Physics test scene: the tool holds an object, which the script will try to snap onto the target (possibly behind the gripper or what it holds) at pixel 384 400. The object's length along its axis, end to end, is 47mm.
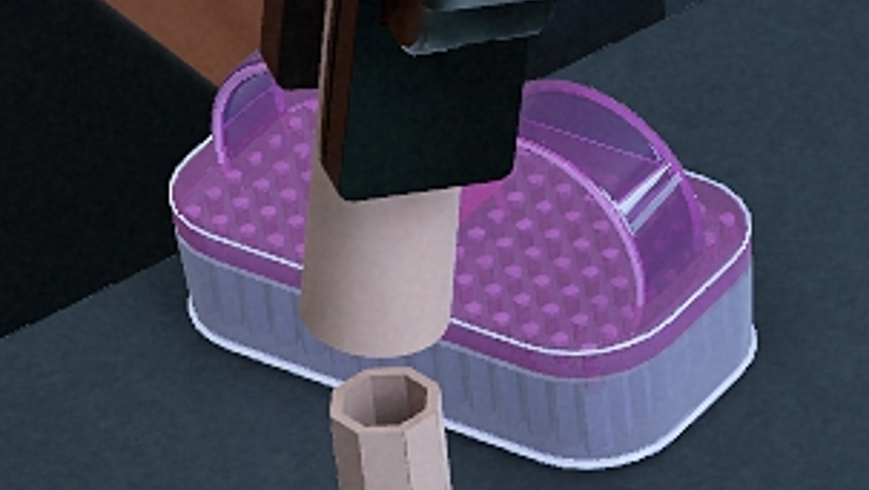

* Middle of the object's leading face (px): (374, 310)
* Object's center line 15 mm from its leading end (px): (383, 209)
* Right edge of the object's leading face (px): (450, 311)
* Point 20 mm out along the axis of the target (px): (368, 266)
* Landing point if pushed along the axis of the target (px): (385, 401)
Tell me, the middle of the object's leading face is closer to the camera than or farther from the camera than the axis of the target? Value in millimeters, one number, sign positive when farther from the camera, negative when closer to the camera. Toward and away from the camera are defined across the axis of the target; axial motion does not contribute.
-0.1
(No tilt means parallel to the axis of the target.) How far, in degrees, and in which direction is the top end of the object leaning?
9° to the right
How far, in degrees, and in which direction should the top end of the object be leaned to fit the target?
9° to the left
